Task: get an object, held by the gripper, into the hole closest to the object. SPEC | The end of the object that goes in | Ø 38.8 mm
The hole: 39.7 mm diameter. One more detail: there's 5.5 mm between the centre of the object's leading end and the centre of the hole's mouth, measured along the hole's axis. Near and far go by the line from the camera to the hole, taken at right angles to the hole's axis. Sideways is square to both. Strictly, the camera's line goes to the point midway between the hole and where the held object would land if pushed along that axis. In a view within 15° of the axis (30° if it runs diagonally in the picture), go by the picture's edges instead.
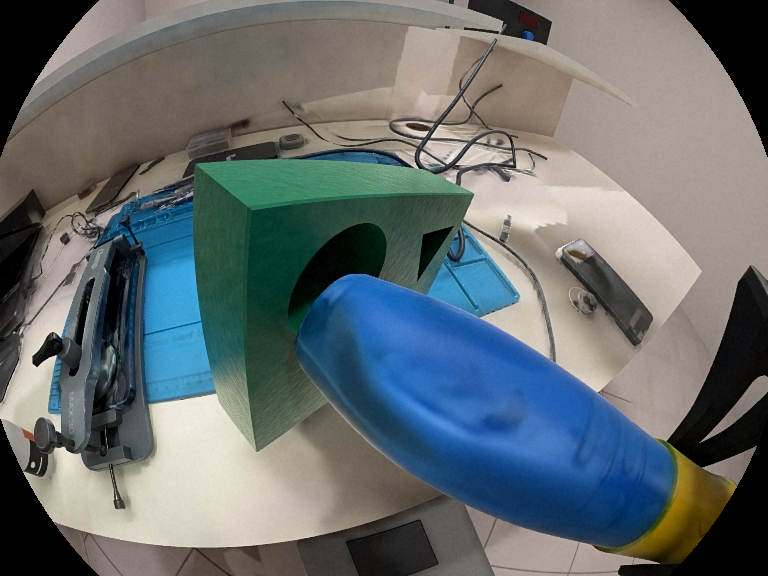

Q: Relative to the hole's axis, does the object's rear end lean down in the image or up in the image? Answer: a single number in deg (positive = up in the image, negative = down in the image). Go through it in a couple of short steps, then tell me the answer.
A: Leading end at (329, 318)
50 mm back along its center line: (491, 423)
If it were straight, that would be at (482, 438)
The difference has a component of 17.5 px up in the image
At about 4.19 px/mm, that's 17.5 / 4.19 = 4.2 mm
Its rear end leans asin(4.2 / 50) = 5° that way, so its leading end points down in the image
Answer: 5
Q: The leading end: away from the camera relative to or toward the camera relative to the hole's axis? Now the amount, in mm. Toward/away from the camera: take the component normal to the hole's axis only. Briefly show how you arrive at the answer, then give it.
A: Leading end at (329, 318), hole at (342, 284)
Gap along the axis ≈ 5.5 mm
Pushed straight in, it lands at (316, 306)
Its miss has a component of 6.7 px toward the camera
Scale that way ≈ 1.71 px/mm
Offset = 6.7 / 1.71 = 3.9 mm
Answer: toward, 3.9 mm
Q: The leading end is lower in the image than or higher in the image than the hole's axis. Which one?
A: lower
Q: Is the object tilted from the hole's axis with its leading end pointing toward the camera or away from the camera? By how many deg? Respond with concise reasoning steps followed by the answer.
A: Leading end at (329, 318)
50 mm back along its center line: (491, 423)
If it were straight, that would be at (482, 438)
The difference has a component of 1.6 px away from the camera
At about 0.9 px/mm, that's 1.6 / 0.9 = 1.8 mm
Its rear end leans asin(1.8 / 50) = 2° that way, so its leading end points toward the camera
Answer: toward, 2 degrees
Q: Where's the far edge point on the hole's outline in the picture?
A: (361, 303)
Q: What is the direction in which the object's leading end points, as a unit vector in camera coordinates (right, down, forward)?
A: [-0.81, -0.49, 0.32]
